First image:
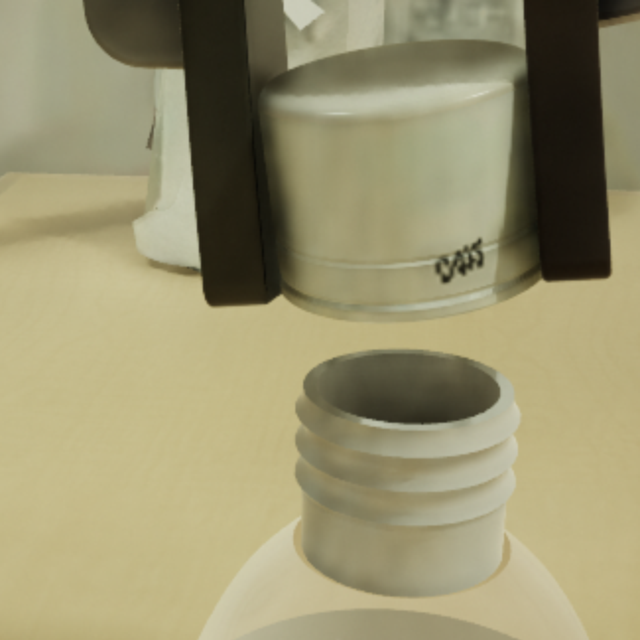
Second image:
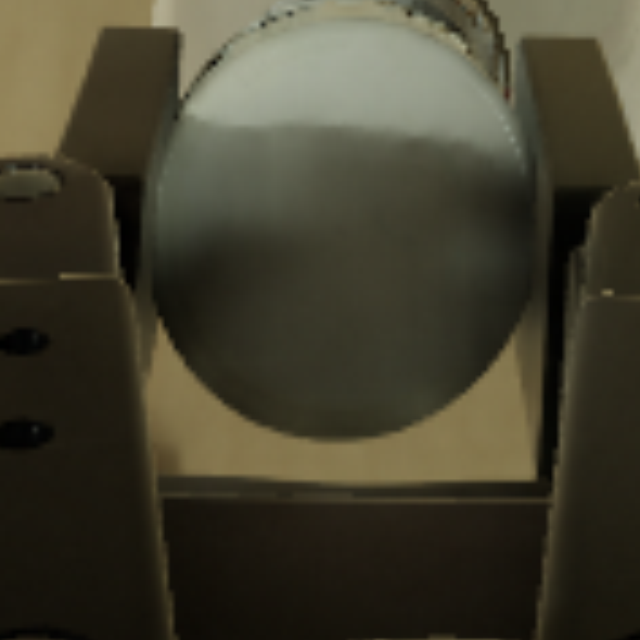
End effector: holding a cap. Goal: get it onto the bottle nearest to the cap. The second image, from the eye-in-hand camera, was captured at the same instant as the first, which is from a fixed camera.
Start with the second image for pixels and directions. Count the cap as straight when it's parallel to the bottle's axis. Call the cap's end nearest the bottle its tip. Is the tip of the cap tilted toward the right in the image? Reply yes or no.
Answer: no

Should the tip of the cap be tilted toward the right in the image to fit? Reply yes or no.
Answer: yes

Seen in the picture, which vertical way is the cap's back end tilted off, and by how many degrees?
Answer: Up, 5°

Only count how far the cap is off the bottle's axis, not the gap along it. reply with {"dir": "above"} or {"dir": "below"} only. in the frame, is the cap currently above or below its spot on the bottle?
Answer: {"dir": "below"}
